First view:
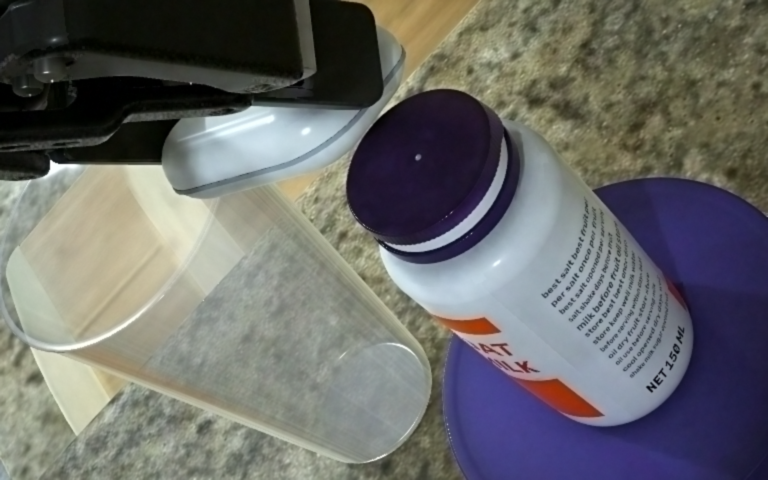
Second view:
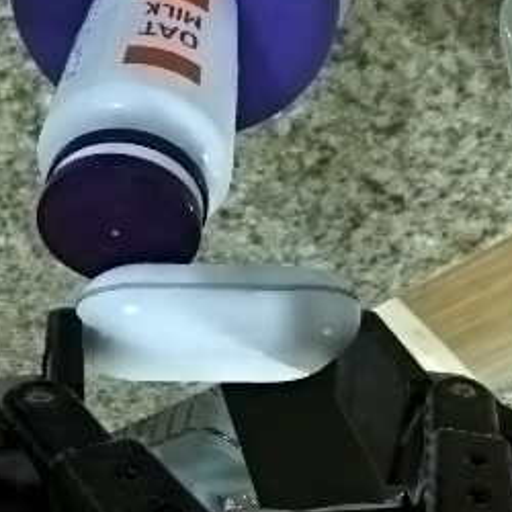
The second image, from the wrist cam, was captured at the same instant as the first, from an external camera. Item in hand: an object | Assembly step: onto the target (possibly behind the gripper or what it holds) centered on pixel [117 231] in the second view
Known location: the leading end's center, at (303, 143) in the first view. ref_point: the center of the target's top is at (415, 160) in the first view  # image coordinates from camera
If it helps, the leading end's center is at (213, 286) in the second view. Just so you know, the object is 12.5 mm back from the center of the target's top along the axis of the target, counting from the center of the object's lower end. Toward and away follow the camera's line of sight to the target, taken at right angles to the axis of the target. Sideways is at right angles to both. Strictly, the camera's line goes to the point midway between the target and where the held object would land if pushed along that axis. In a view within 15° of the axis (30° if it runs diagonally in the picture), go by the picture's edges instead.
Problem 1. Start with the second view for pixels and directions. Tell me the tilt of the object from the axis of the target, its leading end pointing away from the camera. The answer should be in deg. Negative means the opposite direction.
-23
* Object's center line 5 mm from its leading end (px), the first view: (291, 126)
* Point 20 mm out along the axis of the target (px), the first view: (367, 114)
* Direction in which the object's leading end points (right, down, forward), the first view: [0.53, 0.75, 0.40]
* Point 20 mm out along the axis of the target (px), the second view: (102, 296)
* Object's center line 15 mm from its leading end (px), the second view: (215, 354)
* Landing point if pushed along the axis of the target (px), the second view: (217, 246)
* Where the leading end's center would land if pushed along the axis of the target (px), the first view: (333, 169)

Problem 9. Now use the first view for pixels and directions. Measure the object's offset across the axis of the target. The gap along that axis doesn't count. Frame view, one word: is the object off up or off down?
down

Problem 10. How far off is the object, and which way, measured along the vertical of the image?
14.3 mm toward the bottom
